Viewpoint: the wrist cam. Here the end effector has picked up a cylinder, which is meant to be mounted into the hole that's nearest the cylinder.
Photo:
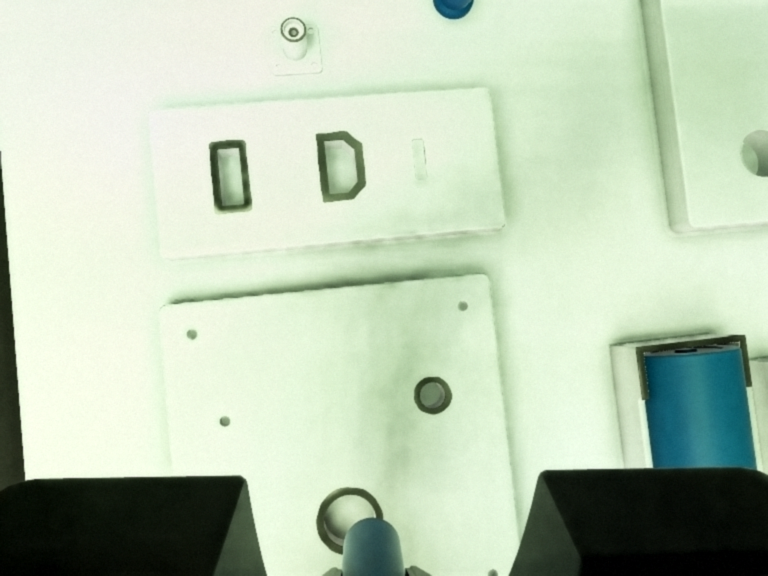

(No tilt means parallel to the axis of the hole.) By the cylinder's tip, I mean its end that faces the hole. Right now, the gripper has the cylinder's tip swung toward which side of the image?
Right

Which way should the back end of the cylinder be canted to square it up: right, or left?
It should be canted right.

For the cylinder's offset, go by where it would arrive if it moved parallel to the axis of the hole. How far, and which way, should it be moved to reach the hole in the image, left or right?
5 mm left

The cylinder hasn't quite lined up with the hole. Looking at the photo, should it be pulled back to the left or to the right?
It should be pulled back to the left.

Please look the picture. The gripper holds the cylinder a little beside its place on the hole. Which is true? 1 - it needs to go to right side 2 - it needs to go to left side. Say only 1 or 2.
2

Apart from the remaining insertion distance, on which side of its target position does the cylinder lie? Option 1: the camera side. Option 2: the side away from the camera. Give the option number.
1
